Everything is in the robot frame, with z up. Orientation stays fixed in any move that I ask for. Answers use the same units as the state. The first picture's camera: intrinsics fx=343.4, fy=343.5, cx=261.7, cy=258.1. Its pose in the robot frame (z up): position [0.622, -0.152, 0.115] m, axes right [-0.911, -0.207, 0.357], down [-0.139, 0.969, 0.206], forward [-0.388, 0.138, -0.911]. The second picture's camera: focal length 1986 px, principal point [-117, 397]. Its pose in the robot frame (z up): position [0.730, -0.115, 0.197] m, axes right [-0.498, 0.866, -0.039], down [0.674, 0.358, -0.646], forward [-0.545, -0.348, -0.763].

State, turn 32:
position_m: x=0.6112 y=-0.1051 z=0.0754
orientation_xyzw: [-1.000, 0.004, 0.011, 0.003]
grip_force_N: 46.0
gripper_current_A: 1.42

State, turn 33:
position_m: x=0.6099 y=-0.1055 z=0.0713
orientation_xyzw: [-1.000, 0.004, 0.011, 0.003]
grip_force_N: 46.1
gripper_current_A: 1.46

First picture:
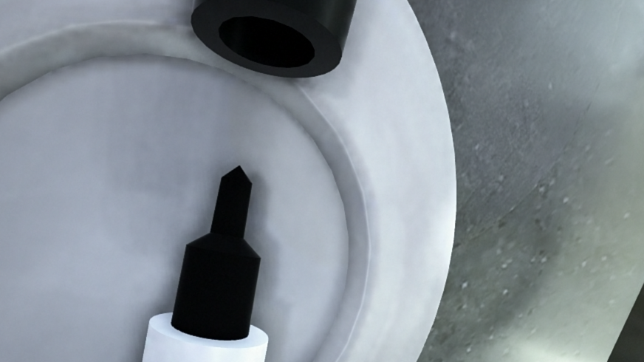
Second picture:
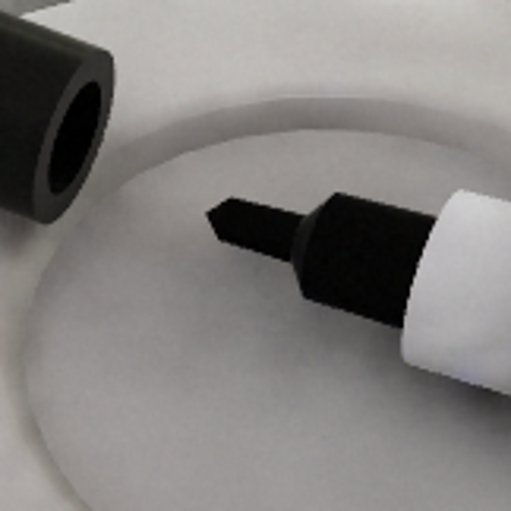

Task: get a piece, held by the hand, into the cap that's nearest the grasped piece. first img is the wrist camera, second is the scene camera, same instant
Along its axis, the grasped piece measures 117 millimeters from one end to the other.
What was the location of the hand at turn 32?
x=0.6112 y=-0.1051 z=0.0754
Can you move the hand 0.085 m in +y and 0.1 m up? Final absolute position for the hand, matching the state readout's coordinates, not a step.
x=0.6099 y=-0.0205 z=0.1713
